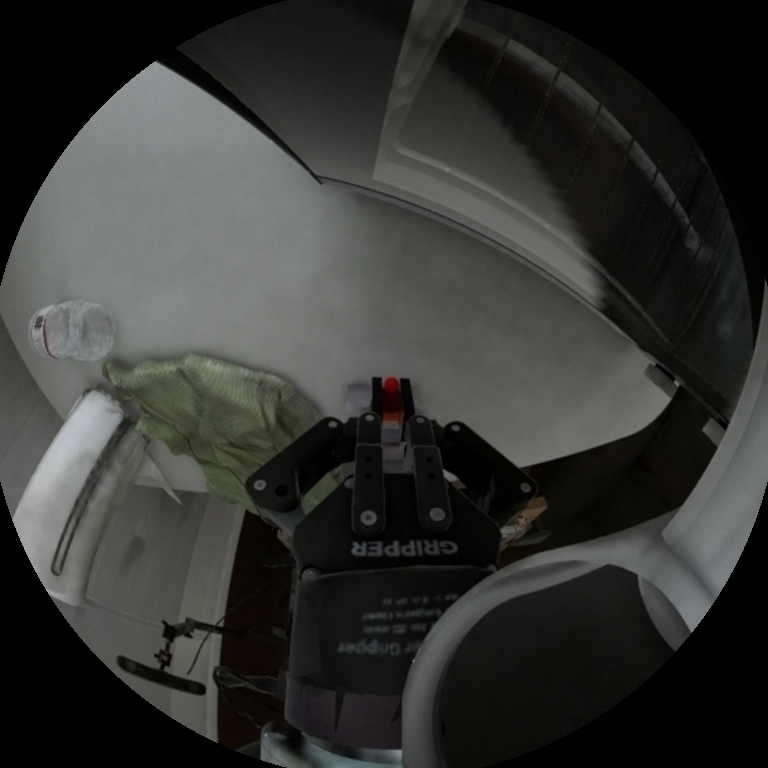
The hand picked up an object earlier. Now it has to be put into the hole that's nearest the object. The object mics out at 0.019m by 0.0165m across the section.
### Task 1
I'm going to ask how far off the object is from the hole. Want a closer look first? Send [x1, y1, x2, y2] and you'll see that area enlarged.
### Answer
[340, 350, 460, 470]
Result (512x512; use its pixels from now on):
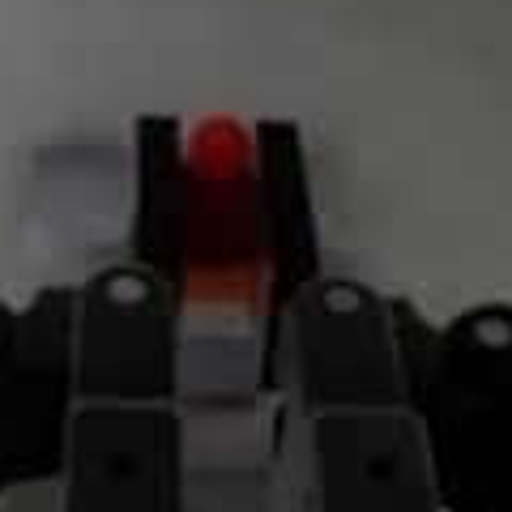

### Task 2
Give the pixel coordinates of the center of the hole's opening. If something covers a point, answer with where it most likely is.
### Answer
x=213, y=373

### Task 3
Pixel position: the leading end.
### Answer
x=206, y=277

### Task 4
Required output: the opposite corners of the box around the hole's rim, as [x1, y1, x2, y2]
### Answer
[156, 335, 273, 412]

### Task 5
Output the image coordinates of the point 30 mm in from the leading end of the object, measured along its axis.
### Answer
x=222, y=123

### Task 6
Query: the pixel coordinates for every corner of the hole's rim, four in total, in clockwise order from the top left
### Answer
x=156, y=335, x=265, y=336, x=273, y=412, x=157, y=411

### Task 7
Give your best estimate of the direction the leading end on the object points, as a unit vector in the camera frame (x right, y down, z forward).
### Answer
[-0.07, 0.82, 0.57]

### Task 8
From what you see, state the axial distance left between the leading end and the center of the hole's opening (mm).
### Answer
23.7 mm

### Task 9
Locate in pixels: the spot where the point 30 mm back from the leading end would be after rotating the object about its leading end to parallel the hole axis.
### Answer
x=220, y=133

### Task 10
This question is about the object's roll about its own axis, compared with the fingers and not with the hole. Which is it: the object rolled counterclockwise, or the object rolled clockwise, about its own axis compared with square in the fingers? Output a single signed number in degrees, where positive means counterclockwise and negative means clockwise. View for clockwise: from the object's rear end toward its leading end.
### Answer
+2

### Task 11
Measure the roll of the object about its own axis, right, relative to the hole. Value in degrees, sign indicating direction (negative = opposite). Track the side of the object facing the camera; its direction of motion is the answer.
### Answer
0
